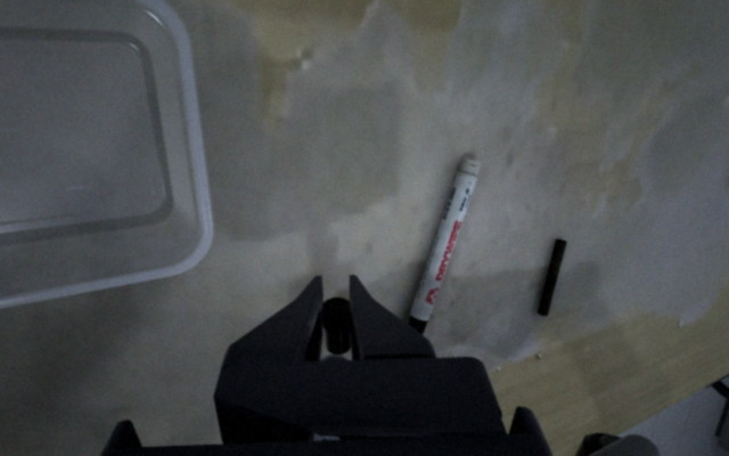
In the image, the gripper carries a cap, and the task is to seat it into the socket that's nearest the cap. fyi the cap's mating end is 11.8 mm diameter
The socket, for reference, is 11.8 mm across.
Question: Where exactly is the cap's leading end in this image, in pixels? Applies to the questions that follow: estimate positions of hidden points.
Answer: (338,346)
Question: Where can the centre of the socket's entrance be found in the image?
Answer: (335,362)
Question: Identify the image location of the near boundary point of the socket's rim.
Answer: (334,369)
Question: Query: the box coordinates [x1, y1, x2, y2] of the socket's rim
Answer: [323, 355, 348, 369]
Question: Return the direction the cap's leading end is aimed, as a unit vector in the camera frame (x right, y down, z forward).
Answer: [0.01, 0.88, 0.48]
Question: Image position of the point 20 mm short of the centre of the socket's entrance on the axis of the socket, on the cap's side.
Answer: (341,324)
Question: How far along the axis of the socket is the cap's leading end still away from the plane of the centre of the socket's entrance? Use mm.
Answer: 10 mm
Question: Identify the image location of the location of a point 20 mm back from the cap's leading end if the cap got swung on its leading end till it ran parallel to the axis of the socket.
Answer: (344,307)
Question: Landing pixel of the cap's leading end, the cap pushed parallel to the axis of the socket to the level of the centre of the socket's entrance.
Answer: (336,364)
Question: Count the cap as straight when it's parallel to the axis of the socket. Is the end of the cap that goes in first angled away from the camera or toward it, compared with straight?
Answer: away
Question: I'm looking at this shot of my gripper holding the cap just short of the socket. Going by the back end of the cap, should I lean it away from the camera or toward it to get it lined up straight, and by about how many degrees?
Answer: Away from the camera, 13.9°
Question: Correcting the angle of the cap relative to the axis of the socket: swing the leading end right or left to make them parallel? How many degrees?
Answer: Left, 8.5°
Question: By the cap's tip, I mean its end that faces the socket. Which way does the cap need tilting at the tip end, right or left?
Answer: Left
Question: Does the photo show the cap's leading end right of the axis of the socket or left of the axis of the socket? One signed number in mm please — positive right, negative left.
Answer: 0
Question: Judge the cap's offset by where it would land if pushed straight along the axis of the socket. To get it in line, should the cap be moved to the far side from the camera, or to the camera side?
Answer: To the far side from the camera, 2 mm.
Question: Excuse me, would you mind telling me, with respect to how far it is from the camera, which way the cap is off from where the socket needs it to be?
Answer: Too near the camera
